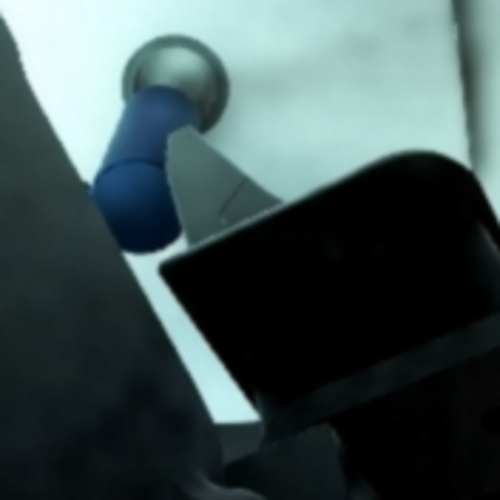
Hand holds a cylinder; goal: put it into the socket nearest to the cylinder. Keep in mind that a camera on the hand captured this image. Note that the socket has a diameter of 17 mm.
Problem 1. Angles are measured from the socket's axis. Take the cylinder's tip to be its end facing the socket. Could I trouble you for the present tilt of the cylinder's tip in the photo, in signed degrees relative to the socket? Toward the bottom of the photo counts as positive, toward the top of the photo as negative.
-2°

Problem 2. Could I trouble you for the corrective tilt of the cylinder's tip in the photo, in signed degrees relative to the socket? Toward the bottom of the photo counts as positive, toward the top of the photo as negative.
+2°

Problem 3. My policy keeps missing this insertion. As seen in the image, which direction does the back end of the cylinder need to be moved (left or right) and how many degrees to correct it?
Left, 4 degrees

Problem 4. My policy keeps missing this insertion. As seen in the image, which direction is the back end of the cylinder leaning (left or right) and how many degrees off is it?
Right, 4 degrees

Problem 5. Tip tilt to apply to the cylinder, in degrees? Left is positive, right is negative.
-4°

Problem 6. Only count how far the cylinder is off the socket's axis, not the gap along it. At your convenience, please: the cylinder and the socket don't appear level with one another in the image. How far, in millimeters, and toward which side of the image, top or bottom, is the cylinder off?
Toward the bottom, 6.6 mm

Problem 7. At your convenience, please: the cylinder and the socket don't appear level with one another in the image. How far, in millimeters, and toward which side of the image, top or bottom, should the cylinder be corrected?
Toward the top, 6.6 mm

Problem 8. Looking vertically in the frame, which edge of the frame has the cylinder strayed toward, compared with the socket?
The bottom edge

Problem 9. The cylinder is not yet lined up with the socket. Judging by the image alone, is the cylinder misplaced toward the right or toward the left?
Toward the left
